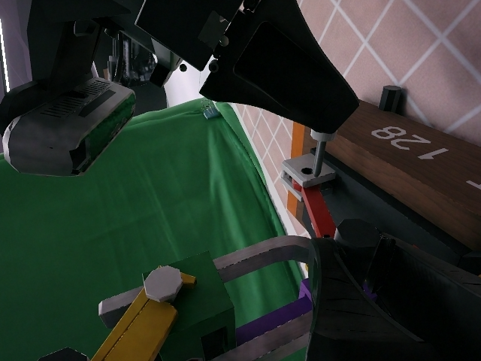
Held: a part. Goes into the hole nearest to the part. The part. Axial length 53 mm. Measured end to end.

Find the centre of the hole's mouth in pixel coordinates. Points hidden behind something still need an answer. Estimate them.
(307, 171)

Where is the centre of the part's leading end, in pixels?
(315, 176)

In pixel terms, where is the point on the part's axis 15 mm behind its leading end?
(319, 154)

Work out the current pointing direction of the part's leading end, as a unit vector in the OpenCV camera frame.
[-0.02, 0.86, 0.51]

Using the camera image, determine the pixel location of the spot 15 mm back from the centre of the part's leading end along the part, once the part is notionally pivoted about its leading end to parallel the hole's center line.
(318, 155)

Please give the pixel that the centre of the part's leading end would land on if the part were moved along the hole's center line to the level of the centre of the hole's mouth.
(315, 178)

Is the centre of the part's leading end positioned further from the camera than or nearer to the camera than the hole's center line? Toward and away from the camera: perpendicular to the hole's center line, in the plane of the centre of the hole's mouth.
nearer

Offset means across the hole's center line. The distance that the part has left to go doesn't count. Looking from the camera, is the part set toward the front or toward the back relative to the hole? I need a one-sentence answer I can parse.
It is set toward the front.

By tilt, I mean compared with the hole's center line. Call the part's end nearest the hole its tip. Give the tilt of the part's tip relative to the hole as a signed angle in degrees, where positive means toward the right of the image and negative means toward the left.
-2°

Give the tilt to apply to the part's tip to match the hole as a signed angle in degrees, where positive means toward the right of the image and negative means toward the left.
+2°

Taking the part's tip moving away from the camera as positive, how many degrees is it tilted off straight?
-5°

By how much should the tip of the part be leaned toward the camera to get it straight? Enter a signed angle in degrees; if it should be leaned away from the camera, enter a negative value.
-5°
